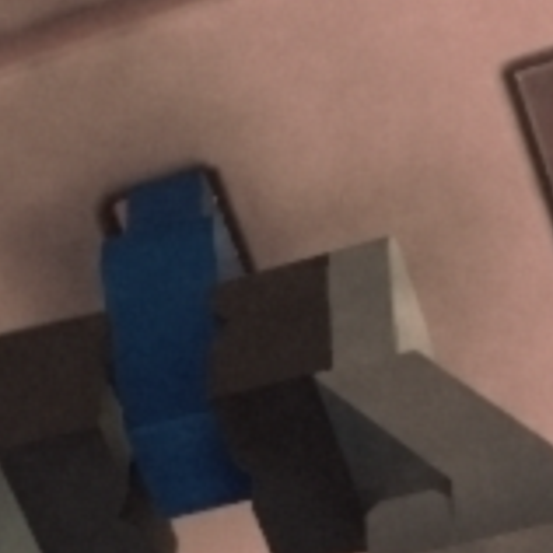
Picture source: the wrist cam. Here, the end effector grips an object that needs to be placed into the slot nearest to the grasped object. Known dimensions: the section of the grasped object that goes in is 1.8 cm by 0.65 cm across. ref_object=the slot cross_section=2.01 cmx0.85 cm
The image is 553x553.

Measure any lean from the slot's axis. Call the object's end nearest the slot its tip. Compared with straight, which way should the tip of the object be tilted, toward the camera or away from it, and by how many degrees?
Away from the camera, 13°
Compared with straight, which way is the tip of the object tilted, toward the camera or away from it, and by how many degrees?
Toward the camera, 13°
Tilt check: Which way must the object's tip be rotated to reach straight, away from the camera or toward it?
The tip must be rotated 13° away from the camera.
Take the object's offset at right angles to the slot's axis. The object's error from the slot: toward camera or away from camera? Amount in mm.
Toward camera, 4.1 mm.
